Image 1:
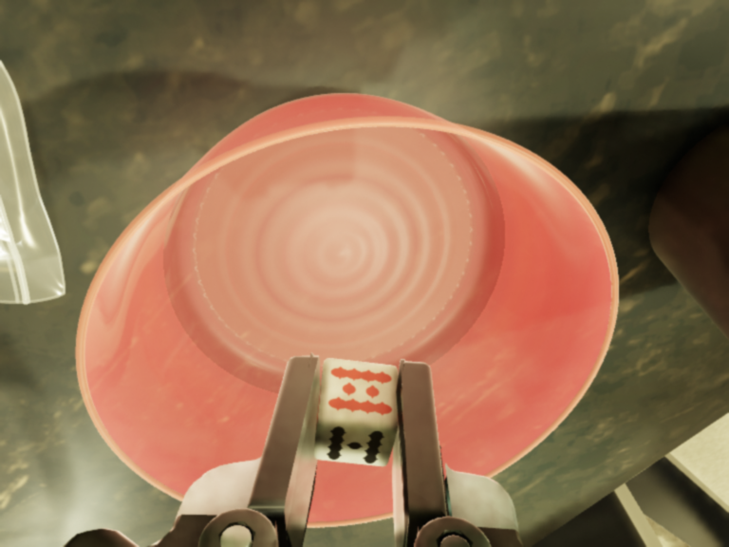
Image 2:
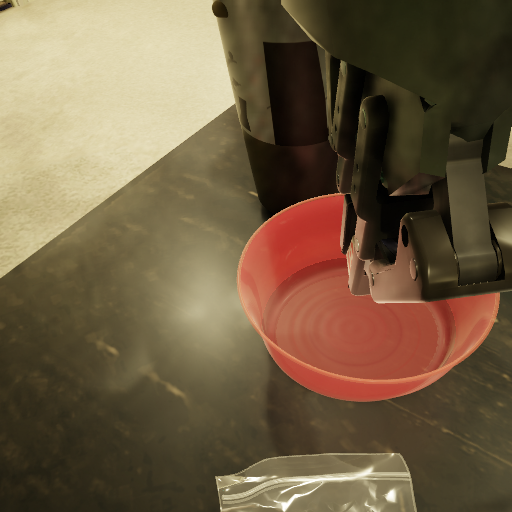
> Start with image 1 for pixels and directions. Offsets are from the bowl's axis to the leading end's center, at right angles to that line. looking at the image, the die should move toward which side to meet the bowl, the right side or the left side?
the right side
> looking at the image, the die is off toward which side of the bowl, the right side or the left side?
the left side
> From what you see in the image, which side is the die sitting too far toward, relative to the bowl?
The left
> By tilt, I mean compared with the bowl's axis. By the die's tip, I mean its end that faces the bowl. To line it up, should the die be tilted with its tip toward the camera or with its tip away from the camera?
Tilt it 6° with its tip away from the camera.
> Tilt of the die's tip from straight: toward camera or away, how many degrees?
Toward, 6°
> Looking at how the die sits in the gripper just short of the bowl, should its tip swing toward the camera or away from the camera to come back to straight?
Its tip should swing 6° away from the camera.
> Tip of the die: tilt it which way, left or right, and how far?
13° to the left
